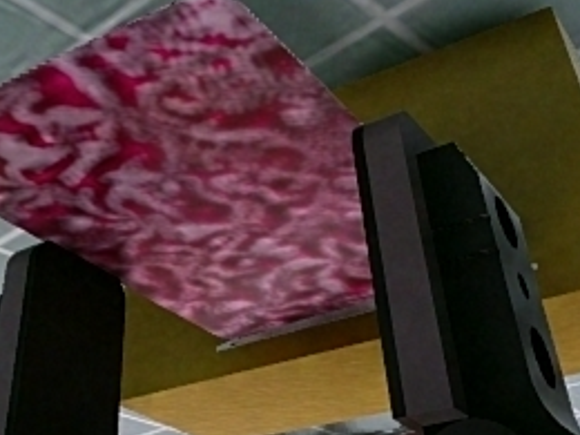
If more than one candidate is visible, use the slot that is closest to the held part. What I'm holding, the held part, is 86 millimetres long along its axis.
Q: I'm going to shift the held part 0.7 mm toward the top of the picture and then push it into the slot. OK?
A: Yes. It's already straight, so go ahead.

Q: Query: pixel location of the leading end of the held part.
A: [356, 305]

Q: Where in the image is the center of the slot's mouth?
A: [361, 305]

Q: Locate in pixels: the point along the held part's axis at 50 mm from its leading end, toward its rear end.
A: [200, 194]

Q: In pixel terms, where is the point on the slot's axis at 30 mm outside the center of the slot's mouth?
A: [278, 243]

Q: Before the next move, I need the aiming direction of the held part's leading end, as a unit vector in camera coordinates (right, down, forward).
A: [0.58, 0.54, 0.61]

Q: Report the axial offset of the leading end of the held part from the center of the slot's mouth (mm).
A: 1.5 mm

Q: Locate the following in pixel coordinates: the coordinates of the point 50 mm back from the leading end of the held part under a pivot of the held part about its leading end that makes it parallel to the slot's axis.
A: [202, 192]

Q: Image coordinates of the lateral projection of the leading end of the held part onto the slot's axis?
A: [358, 302]

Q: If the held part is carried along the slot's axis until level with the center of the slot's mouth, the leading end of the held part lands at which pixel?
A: [360, 308]
